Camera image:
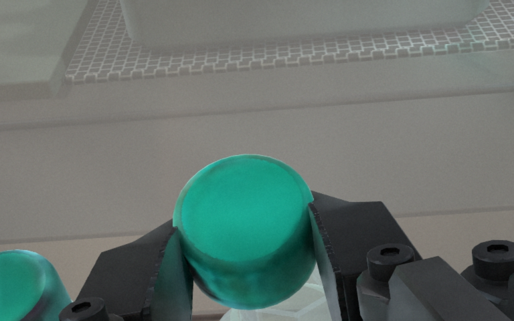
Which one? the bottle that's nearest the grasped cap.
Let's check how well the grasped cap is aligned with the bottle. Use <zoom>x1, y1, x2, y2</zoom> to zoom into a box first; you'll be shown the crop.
<zoom>100, 51, 370, 321</zoom>
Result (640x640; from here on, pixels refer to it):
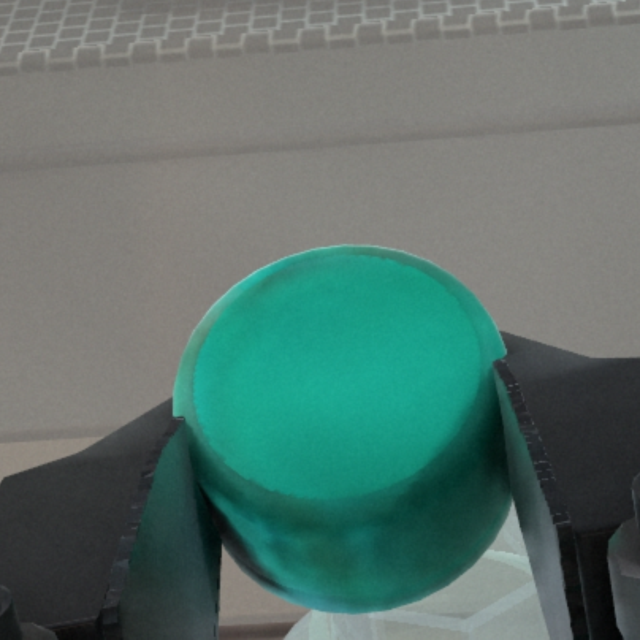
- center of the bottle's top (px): (443, 528)
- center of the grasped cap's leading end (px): (361, 467)
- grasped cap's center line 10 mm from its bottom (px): (347, 414)
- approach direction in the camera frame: [0.09, 0.76, 0.64]
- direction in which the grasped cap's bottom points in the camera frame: [0.12, 0.61, 0.78]
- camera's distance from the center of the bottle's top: 14.7 cm
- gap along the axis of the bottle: 10.0 mm
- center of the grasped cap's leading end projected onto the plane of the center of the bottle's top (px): (370, 532)
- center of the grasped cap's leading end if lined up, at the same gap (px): (437, 463)

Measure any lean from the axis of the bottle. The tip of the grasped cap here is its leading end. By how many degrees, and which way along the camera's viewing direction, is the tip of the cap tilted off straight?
12° away from the camera

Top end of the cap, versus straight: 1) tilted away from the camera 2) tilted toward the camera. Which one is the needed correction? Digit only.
1
